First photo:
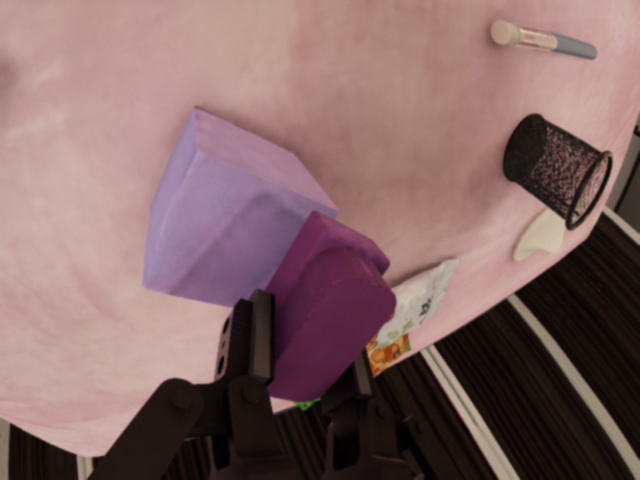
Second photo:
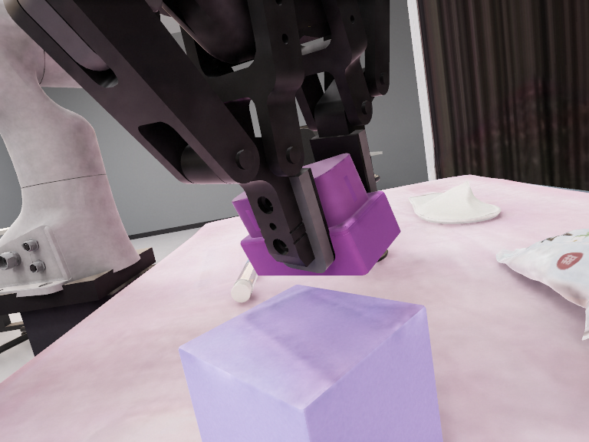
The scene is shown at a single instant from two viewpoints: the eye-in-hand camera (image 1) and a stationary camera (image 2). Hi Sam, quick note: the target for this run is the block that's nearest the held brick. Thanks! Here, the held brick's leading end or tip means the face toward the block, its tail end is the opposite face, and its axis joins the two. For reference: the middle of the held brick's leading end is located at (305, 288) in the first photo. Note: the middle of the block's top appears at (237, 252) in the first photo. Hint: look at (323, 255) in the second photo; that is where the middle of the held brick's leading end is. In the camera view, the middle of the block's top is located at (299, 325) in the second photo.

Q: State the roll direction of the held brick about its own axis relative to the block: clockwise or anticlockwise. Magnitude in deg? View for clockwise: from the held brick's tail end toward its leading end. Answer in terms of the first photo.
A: anticlockwise, 1°
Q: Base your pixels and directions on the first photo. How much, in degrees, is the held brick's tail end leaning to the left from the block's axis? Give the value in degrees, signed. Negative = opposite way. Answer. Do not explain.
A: 7
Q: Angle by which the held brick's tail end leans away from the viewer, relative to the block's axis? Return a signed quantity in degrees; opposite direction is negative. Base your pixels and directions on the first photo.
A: -16
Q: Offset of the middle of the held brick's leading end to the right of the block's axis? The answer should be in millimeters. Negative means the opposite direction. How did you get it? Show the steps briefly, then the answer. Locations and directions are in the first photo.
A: Leading end at (305, 288), block at (237, 252)
Gap along the axis ≈ 19.9 mm
Pushed straight on, it lands at (290, 257)
Its miss has a component of 47.7 px to the right
Scale that way ≈ 2.26 px/mm
Offset = 47.7 / 2.26 = 21.1 mm
So: 21.1
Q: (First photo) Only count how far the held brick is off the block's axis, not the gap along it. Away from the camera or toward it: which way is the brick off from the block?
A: away
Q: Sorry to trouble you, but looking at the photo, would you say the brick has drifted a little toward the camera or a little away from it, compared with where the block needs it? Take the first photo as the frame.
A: away
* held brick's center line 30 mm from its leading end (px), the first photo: (320, 337)
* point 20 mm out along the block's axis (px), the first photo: (247, 285)
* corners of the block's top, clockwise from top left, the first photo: (196, 149), (342, 211), (267, 314), (140, 291)
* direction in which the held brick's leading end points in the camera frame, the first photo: [-0.21, -0.43, 0.88]
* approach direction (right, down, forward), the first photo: [-0.37, -0.61, 0.70]
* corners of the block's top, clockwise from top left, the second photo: (175, 346), (296, 283), (426, 304), (305, 413)
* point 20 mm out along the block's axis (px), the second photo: (290, 276)
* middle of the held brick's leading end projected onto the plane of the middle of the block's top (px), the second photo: (330, 298)
